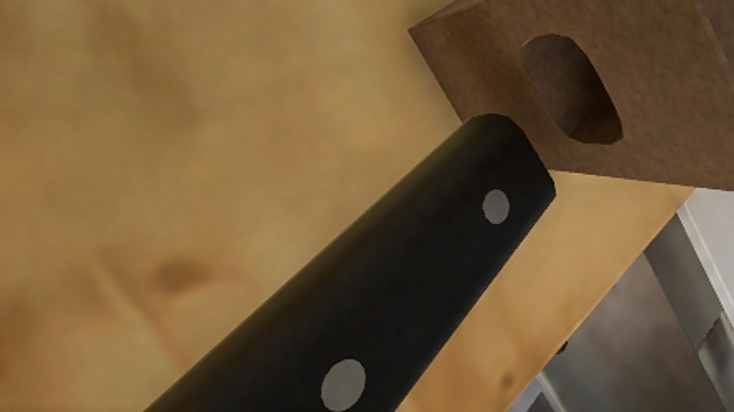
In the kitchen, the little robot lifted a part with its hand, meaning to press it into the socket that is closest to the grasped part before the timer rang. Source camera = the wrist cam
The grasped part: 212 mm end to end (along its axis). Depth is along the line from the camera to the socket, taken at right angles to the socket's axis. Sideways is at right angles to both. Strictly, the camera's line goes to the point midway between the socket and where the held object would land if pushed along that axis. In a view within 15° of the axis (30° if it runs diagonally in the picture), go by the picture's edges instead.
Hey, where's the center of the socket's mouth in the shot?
(569, 91)

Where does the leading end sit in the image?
(508, 158)

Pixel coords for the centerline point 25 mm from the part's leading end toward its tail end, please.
(443, 230)

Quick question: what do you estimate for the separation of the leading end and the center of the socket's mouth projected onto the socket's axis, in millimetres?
12.2

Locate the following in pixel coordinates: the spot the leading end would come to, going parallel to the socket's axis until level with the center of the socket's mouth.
(541, 129)

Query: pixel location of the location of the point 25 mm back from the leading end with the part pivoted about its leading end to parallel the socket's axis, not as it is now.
(429, 228)

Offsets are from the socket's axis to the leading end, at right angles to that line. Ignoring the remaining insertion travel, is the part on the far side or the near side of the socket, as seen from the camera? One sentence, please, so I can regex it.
It is on the far side.

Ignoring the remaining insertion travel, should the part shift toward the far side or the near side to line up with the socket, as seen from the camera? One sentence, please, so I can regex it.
It should shift toward the near side.

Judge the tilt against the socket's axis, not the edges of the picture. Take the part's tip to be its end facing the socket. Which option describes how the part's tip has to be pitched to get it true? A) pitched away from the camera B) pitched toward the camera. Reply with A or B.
B

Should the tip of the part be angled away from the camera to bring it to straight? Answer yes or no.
no
